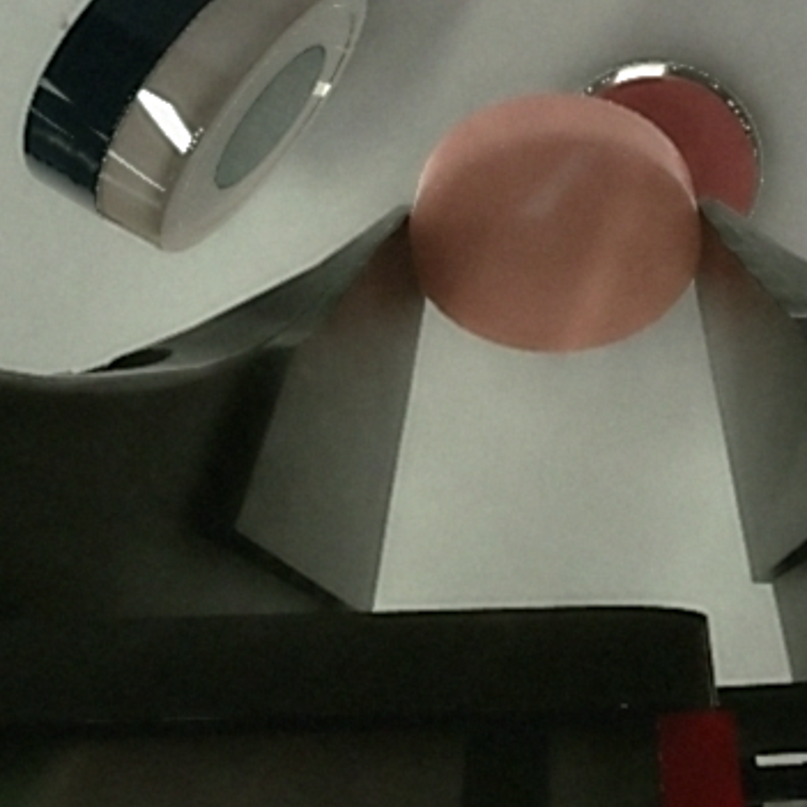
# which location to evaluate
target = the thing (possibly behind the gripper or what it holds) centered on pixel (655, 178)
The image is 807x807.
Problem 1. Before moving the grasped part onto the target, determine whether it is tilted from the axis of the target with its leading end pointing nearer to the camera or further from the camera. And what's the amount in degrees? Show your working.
Leading end at [556, 211]
10 mm back along its center line: [555, 244]
If it were straight, that would be at [554, 227]
The difference has a component of 17.9 px further from the camera
At about 4.99 px/mm, that's 17.9 / 4.99 = 3.6 mm
Its back end leans asin(3.6 / 10) = 21° that way, so its leading end points nearer to the camera
So: 21° nearer
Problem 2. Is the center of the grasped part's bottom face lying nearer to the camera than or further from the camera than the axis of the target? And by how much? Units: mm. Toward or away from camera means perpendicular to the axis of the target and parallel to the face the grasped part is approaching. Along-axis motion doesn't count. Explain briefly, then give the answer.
Leading end at [556, 211], target at [655, 178]
Gap along the axis ≈ 26.1 mm
Pushed straight on, it lands at [560, 176]
Its miss has a component of 13.7 px nearer to the camera
Scale that way ≈ 4.04 px/mm
Offset = 13.7 / 4.04 = 3.4 mm
So: 3.4 mm nearer
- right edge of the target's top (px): [756, 166]
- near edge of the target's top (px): [644, 78]
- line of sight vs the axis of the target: 17°
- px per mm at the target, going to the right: 4.2
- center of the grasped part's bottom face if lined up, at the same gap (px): [667, 213]
